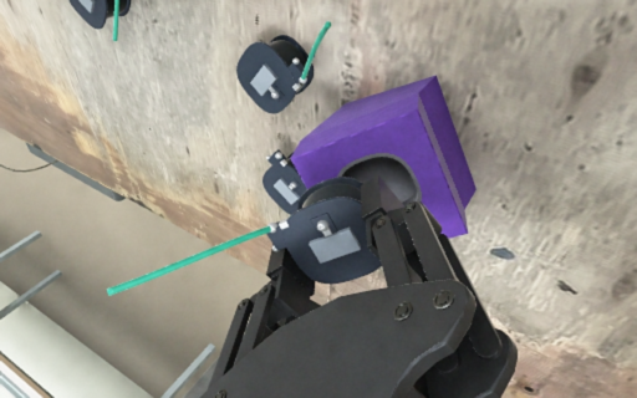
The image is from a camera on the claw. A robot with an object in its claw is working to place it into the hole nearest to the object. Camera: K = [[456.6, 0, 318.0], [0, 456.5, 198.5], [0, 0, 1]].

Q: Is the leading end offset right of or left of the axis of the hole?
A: left
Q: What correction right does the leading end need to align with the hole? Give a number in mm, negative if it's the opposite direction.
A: 13.7
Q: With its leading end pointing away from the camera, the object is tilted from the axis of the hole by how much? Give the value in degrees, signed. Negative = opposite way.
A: 2
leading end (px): (339, 212)
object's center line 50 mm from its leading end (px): (327, 297)
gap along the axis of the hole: 22.1 mm
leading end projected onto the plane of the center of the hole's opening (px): (347, 186)
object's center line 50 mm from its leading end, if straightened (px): (314, 298)
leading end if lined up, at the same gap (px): (373, 219)
